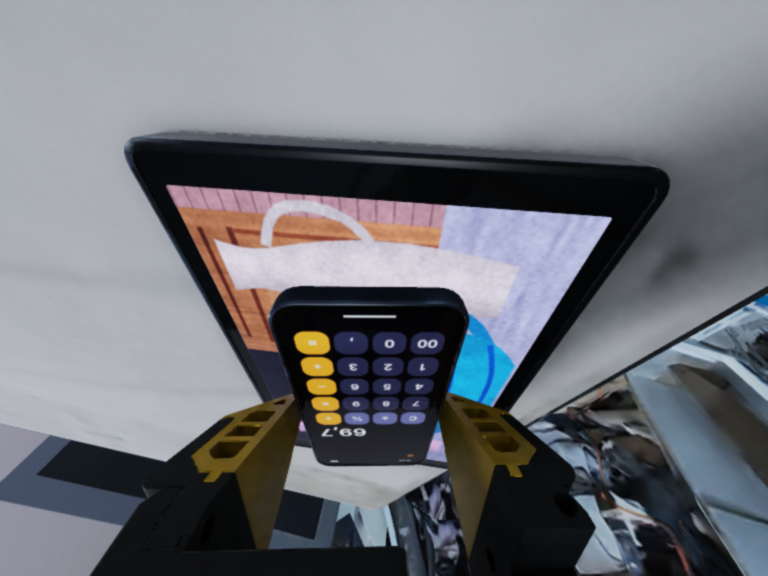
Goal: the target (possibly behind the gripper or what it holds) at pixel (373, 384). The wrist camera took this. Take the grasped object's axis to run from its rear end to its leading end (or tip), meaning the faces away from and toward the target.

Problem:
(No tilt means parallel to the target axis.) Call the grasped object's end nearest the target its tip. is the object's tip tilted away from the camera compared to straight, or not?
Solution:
yes
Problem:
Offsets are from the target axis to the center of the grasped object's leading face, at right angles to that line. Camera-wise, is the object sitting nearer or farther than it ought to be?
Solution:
nearer
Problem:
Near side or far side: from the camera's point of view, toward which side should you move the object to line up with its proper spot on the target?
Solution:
Far side
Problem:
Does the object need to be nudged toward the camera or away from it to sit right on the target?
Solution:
Away from it
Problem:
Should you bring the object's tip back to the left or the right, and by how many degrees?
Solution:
The right, 7.9°
